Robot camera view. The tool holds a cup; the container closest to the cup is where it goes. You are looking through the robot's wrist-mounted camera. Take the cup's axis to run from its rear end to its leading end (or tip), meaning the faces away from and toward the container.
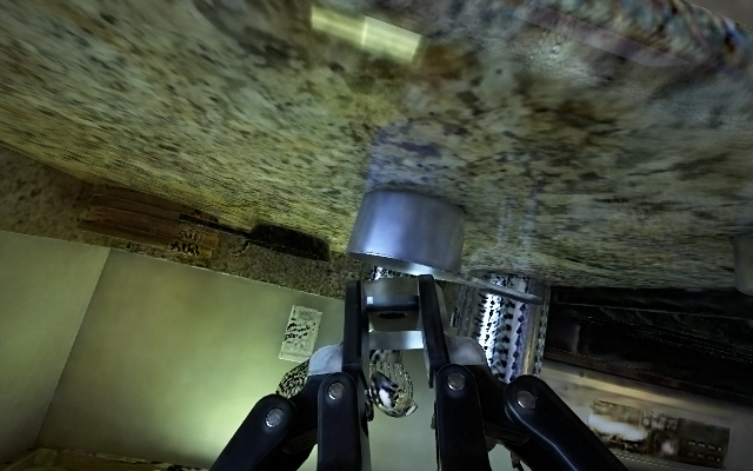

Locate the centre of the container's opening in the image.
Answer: [400, 267]
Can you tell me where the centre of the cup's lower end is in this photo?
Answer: [396, 291]
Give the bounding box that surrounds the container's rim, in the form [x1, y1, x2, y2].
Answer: [345, 252, 458, 280]
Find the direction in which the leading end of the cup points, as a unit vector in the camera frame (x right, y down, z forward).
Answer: [-0.02, -0.88, 0.48]
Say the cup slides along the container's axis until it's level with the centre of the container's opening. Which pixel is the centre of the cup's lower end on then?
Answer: [401, 267]
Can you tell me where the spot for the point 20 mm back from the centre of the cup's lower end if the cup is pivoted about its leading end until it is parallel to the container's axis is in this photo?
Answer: [390, 319]
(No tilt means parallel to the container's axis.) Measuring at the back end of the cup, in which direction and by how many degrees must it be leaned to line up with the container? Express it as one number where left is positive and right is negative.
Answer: +14°
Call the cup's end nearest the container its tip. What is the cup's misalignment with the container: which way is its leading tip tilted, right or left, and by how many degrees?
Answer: Left, 14 degrees
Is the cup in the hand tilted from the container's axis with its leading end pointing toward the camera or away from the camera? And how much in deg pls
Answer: away, 18 degrees
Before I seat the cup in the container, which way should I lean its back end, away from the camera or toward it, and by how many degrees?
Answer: Away from the camera, by 18 degrees.
